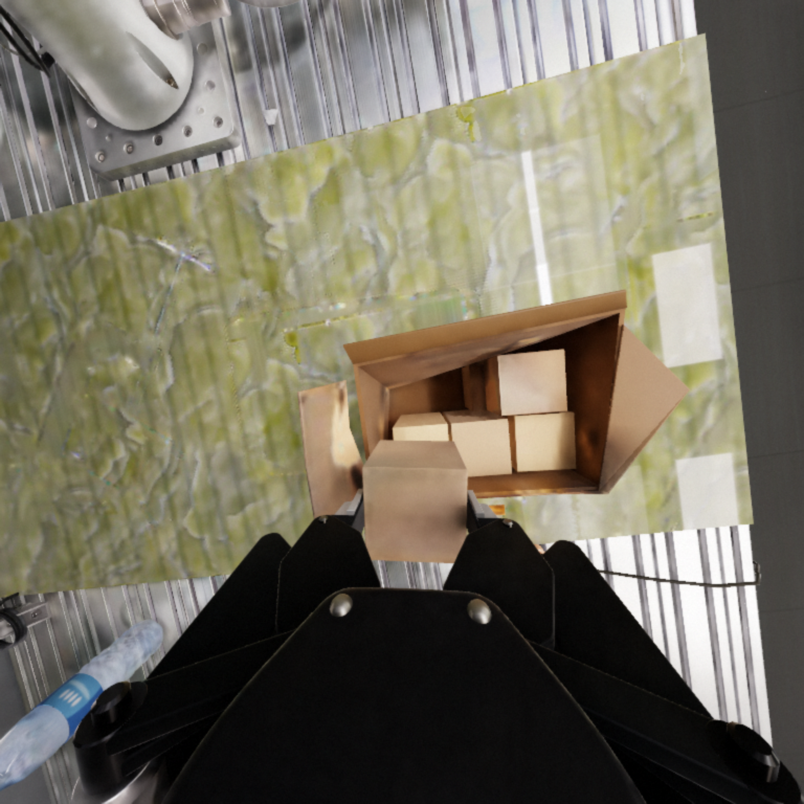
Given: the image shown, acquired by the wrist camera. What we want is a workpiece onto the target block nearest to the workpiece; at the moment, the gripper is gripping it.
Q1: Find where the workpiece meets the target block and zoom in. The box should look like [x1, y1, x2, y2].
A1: [360, 400, 530, 570]
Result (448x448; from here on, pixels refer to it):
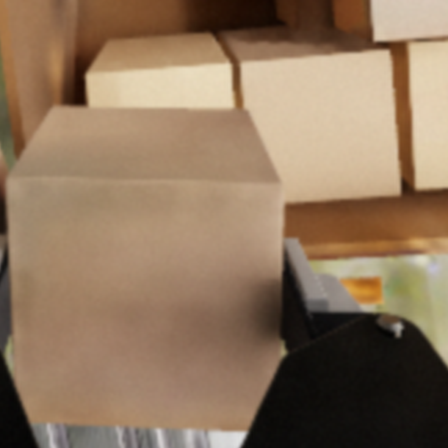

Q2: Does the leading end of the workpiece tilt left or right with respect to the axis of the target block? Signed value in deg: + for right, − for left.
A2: -1

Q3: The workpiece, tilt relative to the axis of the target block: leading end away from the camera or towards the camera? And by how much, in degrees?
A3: 4° towards

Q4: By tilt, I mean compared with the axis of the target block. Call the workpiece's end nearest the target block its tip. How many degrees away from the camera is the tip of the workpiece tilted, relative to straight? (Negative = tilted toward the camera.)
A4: -4°

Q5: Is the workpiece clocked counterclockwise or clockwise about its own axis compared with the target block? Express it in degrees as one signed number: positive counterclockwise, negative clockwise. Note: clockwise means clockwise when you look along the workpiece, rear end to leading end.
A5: -4

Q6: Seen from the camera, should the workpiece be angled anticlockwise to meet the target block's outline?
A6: Yes

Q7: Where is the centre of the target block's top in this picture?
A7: [162, 140]

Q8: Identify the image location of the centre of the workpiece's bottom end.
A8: [150, 199]

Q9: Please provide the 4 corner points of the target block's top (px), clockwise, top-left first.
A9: [84, 73], [232, 64], [241, 209], [95, 215]

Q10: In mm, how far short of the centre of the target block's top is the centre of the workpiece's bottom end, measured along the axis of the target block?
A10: Unclear from this far: about 40 to 67 mm. A closer look would settle it.

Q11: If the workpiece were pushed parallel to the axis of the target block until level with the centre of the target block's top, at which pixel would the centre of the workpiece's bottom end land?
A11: [153, 142]

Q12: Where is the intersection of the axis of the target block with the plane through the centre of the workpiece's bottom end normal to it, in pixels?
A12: [162, 197]

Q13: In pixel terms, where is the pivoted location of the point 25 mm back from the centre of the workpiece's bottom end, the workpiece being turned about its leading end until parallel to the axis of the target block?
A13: [148, 234]
